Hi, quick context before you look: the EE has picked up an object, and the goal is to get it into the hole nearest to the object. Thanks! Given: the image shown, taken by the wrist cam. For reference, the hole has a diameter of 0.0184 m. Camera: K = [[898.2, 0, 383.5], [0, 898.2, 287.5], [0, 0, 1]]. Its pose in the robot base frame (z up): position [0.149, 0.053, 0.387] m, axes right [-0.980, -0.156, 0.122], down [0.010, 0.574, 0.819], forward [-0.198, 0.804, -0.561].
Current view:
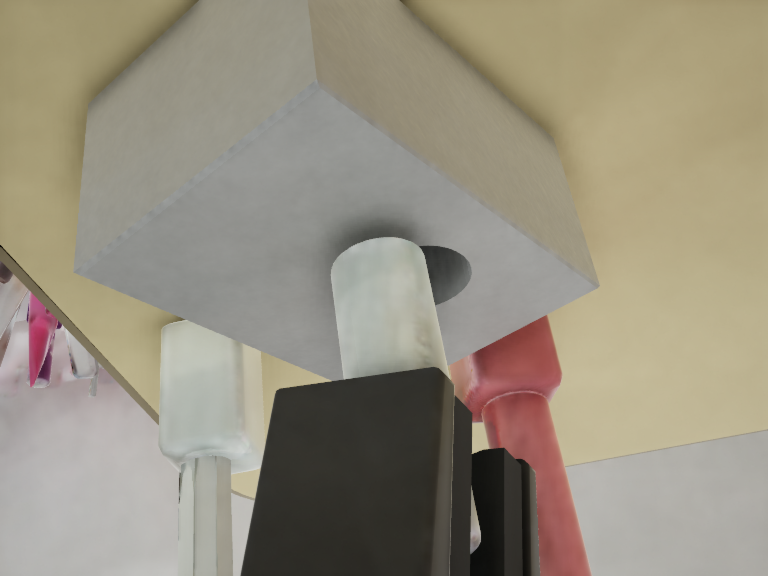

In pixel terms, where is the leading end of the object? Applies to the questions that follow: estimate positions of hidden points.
[376, 259]
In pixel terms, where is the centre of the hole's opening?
[418, 279]
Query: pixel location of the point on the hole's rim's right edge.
[472, 270]
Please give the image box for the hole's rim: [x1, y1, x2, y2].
[364, 245, 471, 309]
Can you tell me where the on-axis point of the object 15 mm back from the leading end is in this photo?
[391, 340]
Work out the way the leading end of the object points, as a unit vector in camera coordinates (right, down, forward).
[-0.15, -0.81, 0.56]
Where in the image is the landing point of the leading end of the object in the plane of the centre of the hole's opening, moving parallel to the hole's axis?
[374, 244]
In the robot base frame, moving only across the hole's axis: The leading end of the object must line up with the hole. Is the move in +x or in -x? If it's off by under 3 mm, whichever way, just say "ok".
-x
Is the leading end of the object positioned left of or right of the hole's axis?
left
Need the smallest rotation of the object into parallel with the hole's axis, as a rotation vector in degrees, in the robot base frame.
[-1, 1, 0]
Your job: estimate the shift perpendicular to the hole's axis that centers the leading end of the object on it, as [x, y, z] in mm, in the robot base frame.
[-9.0, 9.5, 0.0]
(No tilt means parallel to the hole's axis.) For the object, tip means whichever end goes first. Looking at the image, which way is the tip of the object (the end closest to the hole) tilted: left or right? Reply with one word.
left
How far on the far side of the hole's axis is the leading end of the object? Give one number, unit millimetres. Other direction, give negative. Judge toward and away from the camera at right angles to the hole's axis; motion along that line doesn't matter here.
-11.5
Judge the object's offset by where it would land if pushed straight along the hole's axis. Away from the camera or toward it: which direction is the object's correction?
Away from the camera.
